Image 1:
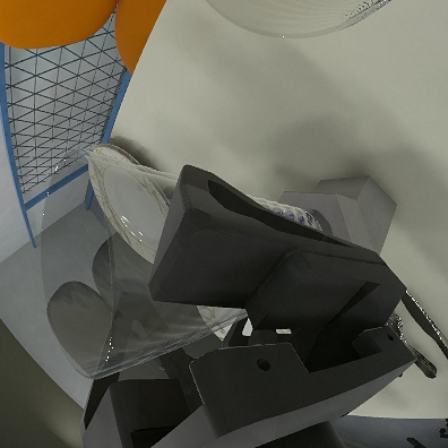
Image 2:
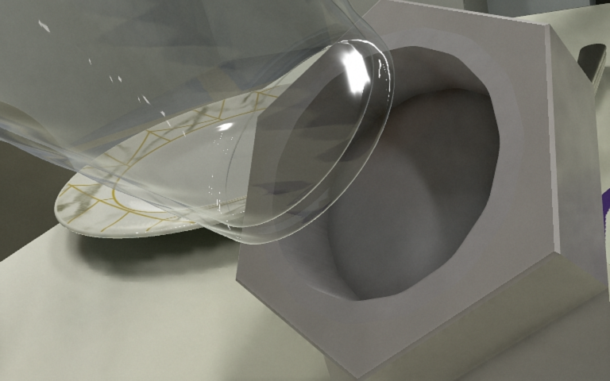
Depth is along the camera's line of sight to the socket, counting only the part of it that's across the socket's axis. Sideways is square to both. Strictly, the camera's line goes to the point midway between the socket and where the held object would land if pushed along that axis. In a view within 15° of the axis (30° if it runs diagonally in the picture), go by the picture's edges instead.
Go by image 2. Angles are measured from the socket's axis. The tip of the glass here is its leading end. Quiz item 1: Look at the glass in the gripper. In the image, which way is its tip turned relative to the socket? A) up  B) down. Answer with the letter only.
B

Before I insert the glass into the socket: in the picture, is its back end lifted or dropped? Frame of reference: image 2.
Lifted

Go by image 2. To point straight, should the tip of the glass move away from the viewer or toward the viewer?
away

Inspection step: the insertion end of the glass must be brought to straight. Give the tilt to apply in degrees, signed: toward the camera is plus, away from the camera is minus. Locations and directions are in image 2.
-11°

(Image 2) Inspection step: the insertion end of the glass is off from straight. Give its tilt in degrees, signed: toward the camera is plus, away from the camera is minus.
11°

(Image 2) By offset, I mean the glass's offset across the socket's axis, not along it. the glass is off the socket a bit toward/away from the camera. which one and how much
away, 7.7 mm

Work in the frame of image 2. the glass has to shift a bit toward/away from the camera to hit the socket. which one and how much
toward, 7.7 mm
